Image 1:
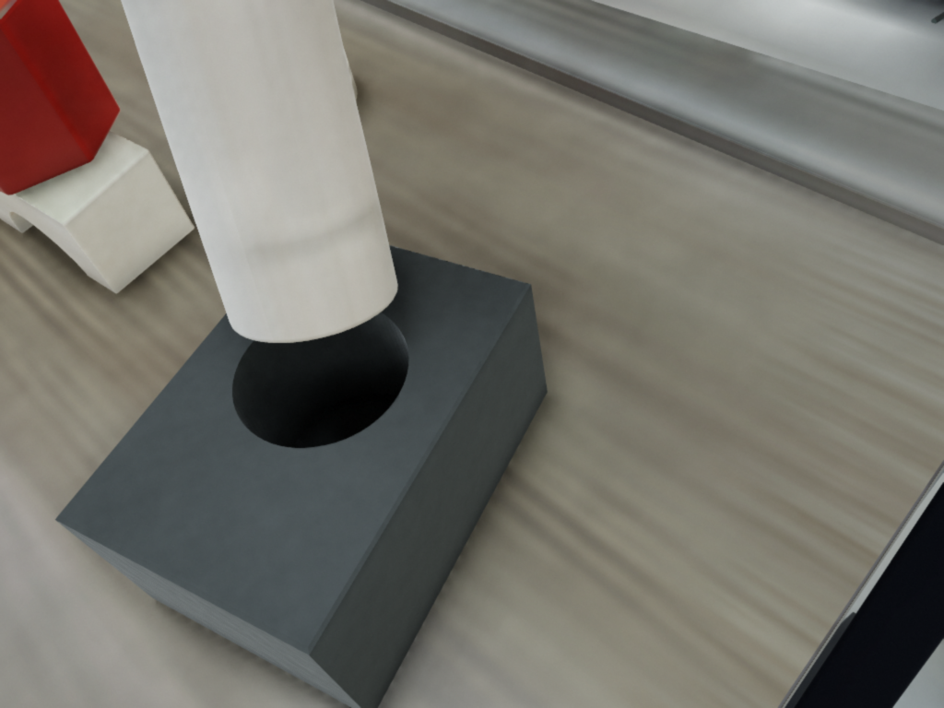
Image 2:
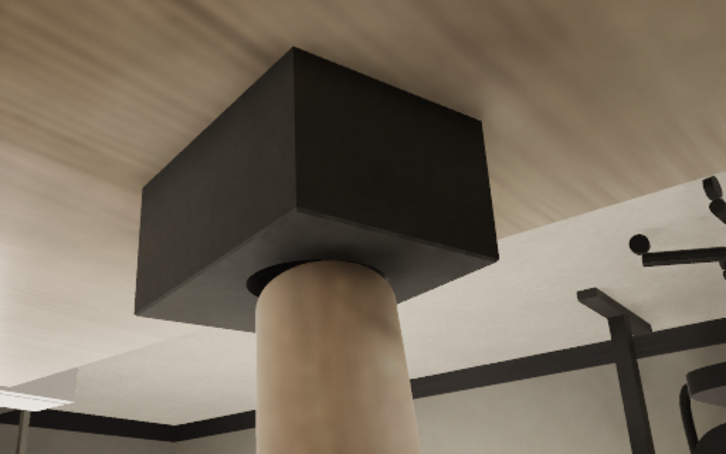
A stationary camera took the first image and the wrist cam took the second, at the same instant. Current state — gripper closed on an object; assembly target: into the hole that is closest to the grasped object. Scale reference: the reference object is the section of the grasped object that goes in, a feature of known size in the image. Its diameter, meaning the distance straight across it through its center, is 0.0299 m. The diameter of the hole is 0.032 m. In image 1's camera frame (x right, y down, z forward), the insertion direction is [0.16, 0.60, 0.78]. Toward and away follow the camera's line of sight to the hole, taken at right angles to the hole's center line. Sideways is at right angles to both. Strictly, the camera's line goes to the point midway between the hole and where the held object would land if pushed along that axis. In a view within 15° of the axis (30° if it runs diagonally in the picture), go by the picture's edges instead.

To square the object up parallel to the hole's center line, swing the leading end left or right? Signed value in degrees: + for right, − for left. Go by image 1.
+10

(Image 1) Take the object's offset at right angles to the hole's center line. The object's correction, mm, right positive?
-4.4 mm

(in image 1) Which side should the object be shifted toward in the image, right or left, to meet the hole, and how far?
Left, 4.4 mm

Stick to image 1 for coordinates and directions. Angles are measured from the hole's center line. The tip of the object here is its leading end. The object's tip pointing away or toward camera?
toward

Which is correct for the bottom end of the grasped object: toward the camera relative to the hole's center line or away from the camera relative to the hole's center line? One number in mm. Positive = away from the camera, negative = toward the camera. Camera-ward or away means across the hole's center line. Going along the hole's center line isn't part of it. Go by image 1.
+7.4
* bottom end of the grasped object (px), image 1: (315, 304)
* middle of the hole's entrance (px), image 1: (319, 370)
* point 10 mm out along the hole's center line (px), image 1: (301, 335)
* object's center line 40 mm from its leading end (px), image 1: (251, 68)
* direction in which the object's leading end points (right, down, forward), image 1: [0.15, 0.86, 0.48]
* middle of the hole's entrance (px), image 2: (317, 284)
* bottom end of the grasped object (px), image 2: (326, 306)
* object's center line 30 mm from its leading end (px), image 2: (338, 430)
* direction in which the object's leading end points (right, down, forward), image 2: [-0.11, -0.69, 0.72]
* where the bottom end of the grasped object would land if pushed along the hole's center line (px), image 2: (325, 271)
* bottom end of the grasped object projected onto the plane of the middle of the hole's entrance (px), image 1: (328, 332)

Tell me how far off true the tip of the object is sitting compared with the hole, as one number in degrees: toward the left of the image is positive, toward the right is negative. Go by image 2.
3°

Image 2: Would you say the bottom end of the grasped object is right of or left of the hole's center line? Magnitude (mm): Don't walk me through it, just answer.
right, 1.8 mm

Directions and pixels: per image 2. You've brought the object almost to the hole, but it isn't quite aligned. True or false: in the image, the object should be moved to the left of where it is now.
True
